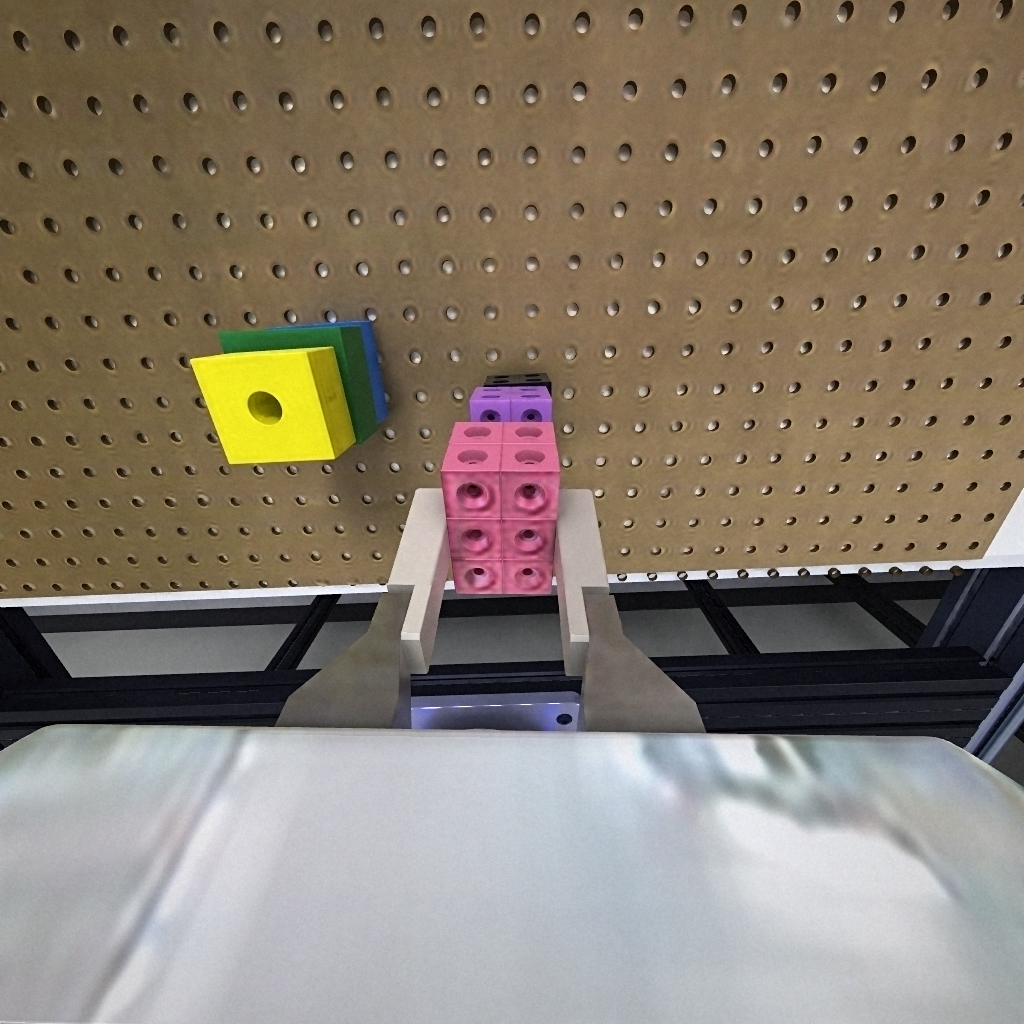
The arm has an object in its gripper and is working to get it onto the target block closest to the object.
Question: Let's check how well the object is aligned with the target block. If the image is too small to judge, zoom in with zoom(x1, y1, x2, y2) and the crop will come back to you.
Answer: zoom(370, 320, 620, 570)
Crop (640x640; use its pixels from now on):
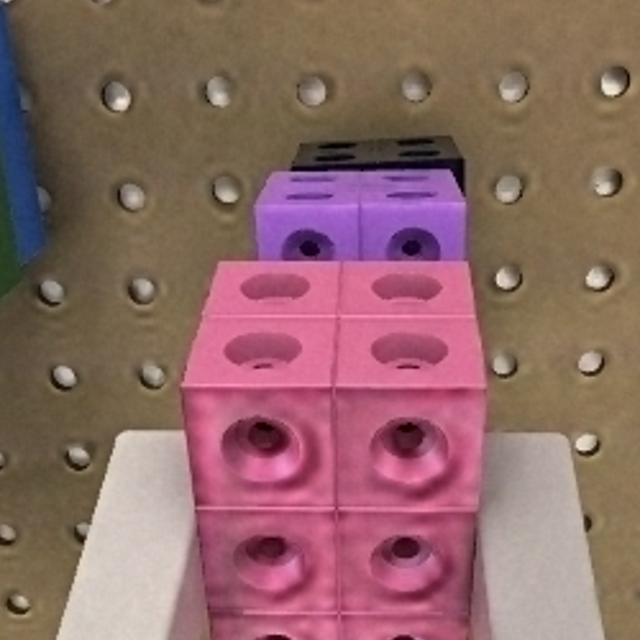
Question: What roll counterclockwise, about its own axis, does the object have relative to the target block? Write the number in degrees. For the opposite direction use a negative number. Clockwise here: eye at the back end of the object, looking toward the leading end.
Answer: -1
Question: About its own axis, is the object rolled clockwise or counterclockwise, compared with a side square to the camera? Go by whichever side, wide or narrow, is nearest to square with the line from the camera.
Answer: Counterclockwise
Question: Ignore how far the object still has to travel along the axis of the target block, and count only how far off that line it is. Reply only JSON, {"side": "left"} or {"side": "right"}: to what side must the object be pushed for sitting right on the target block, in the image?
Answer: {"side": "right"}
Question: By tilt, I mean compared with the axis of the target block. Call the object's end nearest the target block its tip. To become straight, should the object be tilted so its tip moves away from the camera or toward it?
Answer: It should be tilted so its tip moves away from the camera.
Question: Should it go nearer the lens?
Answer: Yes
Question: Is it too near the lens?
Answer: No
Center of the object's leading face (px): (345, 418)
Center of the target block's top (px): (361, 351)
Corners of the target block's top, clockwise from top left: (250, 203), (468, 200), (459, 483), (267, 485)
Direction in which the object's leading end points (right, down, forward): [0.02, -0.59, 0.81]
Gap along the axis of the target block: 31 mm
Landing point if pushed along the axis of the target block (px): (348, 362)
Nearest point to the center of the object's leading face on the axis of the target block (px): (360, 406)
